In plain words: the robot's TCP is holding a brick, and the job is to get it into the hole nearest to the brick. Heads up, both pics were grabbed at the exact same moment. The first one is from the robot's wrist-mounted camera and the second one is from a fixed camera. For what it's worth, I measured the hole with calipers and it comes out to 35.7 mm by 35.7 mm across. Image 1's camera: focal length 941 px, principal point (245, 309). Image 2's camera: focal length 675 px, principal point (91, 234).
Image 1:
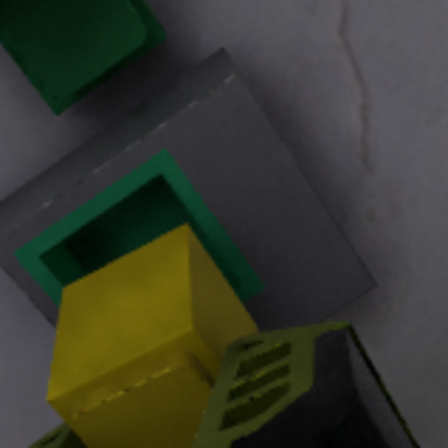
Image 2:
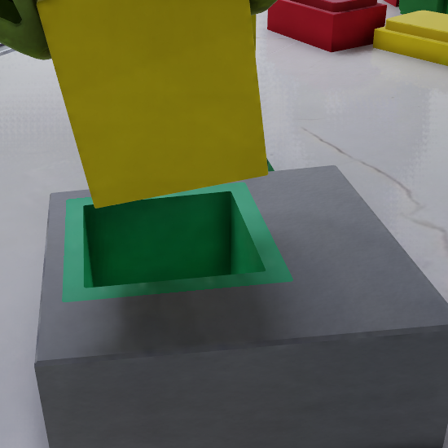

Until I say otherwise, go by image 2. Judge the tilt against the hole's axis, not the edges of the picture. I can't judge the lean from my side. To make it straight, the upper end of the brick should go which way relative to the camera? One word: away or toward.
away
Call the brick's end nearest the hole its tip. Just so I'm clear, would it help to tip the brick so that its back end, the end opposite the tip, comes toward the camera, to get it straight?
No
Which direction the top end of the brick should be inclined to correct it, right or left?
It should be inclined to the right.
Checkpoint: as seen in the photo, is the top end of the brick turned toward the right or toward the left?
left
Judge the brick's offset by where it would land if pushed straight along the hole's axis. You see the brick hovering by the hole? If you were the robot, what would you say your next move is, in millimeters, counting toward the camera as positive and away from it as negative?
-1.9 mm
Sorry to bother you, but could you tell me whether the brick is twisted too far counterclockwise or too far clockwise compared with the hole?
Clockwise
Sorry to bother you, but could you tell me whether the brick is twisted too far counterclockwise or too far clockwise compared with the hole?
Clockwise
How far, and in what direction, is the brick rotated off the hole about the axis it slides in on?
3 degrees clockwise
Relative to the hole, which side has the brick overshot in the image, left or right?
Right
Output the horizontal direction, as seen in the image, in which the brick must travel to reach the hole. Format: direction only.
left
